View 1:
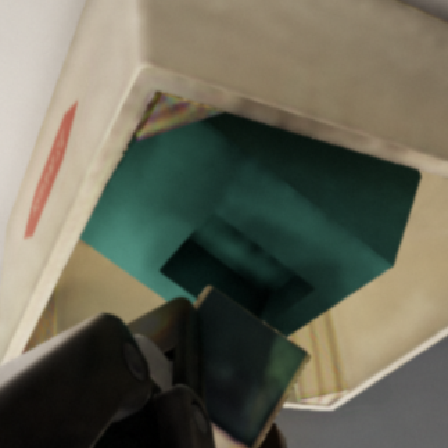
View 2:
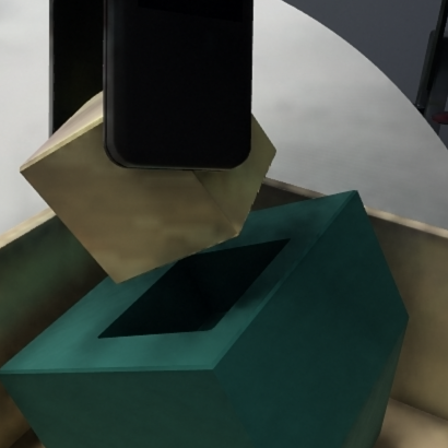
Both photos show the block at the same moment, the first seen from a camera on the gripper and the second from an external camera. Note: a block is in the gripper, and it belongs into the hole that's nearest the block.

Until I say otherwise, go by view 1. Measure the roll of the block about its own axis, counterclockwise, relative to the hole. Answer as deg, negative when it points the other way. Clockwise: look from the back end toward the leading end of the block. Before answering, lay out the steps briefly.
Across its leading end, its midline runs from [195, 307] to [291, 374]
Matched to the hole, that would run from [198, 303] to [287, 377]
So it's rolled about 11° counterclockwise
So: 11
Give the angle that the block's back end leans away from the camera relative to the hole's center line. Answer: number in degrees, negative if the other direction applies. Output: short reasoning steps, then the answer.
If it were straight, the block would be seen about 55° from end-on
It's seen about 63° from end-on
Its back end leans 63 - 55 = 8° away from the camera, so its leading end points toward the camera
So: 8
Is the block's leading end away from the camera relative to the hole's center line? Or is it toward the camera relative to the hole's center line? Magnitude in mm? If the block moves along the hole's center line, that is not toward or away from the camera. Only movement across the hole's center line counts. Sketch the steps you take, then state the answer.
View 1: leading end at [243, 340], hole at [232, 279]
View 2: leading end at [200, 216], hole at [195, 287]
Let g be the gap along the axis, d the offset away from view 1's camera, and s the offset to the right in view 1
s ≈ 9.5 mm
In view 1 it looks 12.2 mm out along the axis: 0.77 g + 0.63 d - 0.02 s = 12.2
In view 2 it looks 11.5 mm out along the axis: 0.94 g - 0.3 d - 0.19 s = 11.5
Solving: g = 14.7 mm, d = 1.7 mm
So: Away, 1.7 mm
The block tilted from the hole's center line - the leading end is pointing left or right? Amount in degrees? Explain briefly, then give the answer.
Leading end at [243, 340]
10 mm back along its center line: [222, 371]
If it were straight, that would be at [228, 371]
The difference has a component of 5.0 px left
At about 4.18 px/mm, that's 5.0 / 4.18 = 1.2 mm
Its back end leans asin(1.2 / 10) = 7° that way, so its leading end points right
So: Right, 7°
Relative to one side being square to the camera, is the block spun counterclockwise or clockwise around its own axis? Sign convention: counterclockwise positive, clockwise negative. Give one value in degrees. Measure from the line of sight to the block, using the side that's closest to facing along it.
-2
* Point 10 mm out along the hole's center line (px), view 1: [218, 306]
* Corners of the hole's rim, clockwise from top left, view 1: [212, 210], [316, 288], [249, 337], [158, 270]
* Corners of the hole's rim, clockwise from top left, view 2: [95, 338], [182, 256], [292, 237], [211, 330]
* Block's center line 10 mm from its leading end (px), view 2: [169, 176]
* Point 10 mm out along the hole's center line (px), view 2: [173, 246]
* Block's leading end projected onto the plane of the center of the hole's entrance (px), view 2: [232, 280]
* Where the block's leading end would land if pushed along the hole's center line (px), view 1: [263, 299]
